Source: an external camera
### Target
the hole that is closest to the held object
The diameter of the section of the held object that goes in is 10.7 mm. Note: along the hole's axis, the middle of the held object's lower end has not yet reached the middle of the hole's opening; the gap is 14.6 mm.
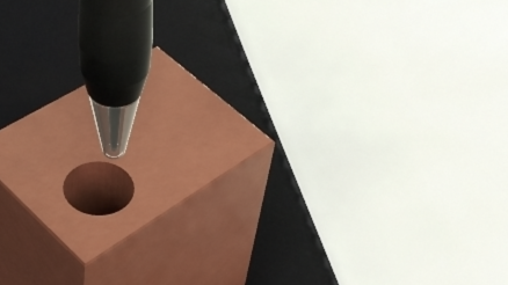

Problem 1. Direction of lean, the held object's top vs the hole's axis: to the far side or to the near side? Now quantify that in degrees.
0.6° to the far side

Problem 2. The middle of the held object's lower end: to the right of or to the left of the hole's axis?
Right

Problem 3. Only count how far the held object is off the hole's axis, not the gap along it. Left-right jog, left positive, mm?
2.1 mm

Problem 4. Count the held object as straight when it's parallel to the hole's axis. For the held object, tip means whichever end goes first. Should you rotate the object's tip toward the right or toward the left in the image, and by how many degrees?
Toward the left, 2.1°

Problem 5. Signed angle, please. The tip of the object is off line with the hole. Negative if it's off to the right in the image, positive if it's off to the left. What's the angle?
-2.1°

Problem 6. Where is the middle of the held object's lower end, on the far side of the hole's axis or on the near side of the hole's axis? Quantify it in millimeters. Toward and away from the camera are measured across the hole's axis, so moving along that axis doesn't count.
4.9 mm to the near side

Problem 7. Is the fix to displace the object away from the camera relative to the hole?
Yes
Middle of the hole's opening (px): (98, 187)
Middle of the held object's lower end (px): (113, 151)
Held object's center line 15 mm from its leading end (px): (114, 82)
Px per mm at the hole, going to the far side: 4.5
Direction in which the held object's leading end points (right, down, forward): [-0.11, 0.73, 0.67]
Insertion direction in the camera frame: [-0.14, 0.72, 0.68]
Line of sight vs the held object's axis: 43.1°
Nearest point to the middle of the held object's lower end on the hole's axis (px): (102, 128)
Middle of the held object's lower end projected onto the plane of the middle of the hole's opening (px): (109, 210)
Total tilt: 2.2°
